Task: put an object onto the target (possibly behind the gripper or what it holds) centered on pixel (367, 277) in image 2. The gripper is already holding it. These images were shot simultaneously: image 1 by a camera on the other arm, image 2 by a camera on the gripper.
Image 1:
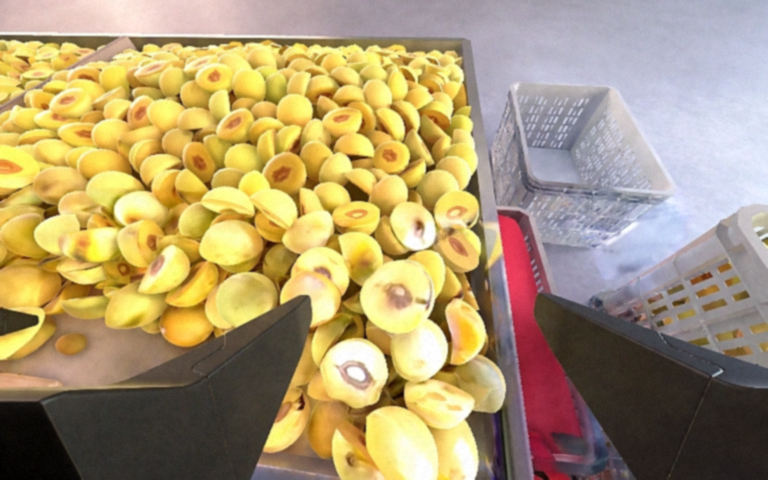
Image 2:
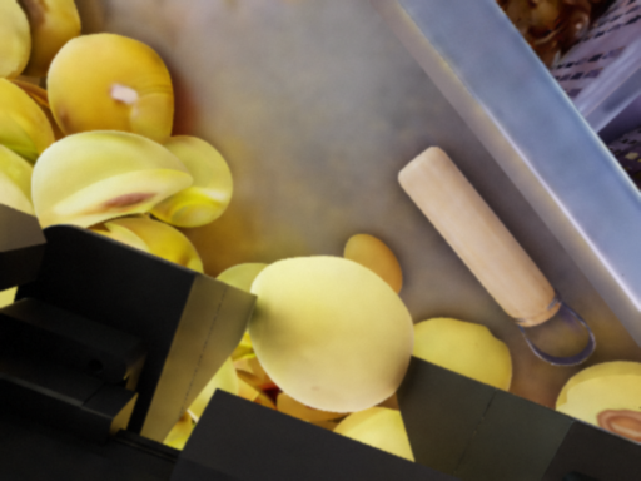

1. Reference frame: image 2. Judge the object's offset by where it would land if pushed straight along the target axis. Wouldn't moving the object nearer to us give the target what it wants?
No
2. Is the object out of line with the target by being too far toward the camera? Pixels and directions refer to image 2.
Yes
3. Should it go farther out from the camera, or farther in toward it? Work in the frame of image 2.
Farther out from the camera, 4.0 mm.
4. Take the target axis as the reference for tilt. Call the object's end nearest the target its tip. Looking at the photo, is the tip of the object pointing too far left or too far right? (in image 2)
It's pointing too far left.
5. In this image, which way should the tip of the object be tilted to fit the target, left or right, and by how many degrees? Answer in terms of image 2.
Right, 12 degrees
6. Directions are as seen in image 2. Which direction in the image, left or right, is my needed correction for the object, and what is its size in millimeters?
Right, 5.9 mm
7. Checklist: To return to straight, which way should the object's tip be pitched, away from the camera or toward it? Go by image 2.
The tip should be pitched 8° away from the camera.
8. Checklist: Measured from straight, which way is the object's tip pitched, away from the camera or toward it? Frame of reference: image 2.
The tip is pitched 8° toward the camera.
